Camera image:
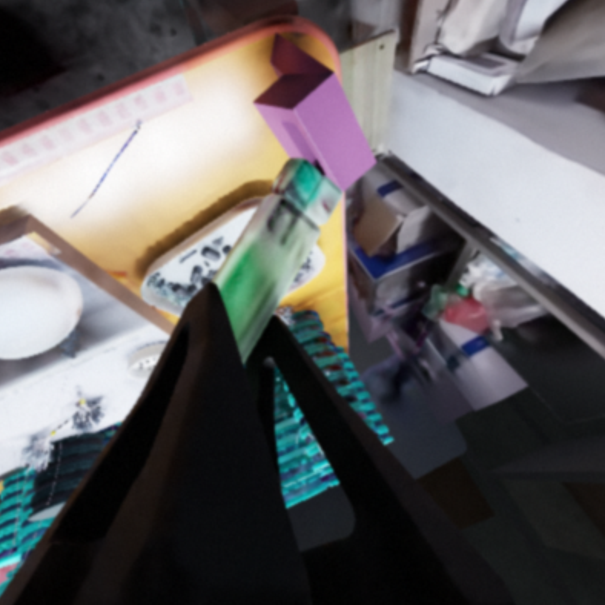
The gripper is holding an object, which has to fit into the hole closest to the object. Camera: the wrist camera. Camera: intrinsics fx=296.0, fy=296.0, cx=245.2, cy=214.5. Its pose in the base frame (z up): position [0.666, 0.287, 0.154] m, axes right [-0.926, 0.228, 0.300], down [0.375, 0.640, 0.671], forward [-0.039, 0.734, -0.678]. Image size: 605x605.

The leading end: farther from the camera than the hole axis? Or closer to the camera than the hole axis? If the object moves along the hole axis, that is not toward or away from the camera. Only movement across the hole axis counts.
Closer
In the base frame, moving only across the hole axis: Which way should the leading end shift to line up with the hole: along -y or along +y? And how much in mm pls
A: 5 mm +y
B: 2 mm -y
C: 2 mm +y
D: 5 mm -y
C
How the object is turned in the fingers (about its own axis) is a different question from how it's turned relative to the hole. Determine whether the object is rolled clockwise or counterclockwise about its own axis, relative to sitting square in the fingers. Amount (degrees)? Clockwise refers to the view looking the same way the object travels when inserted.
7 degrees clockwise
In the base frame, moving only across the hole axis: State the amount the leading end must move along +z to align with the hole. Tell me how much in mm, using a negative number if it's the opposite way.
-17
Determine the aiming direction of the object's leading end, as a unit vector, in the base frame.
[-0.81, -0.35, -0.47]
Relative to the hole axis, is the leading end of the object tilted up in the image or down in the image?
Up
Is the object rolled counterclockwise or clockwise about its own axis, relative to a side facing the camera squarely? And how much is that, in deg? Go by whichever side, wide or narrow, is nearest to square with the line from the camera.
36 degrees clockwise
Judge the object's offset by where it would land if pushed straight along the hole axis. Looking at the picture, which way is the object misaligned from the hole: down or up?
Down
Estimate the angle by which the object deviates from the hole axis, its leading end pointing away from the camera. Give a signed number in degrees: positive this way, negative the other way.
6
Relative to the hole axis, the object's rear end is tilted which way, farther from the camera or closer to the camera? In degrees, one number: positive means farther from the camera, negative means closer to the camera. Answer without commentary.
-6
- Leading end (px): (319, 173)
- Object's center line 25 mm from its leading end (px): (286, 227)
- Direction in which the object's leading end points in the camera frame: [0.53, -0.84, 0.10]
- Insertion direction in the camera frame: [0.75, -0.66, -0.01]
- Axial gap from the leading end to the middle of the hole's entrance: 6 mm
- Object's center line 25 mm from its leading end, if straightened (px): (271, 215)
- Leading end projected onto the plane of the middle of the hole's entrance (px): (330, 164)
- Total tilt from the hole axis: 18 degrees
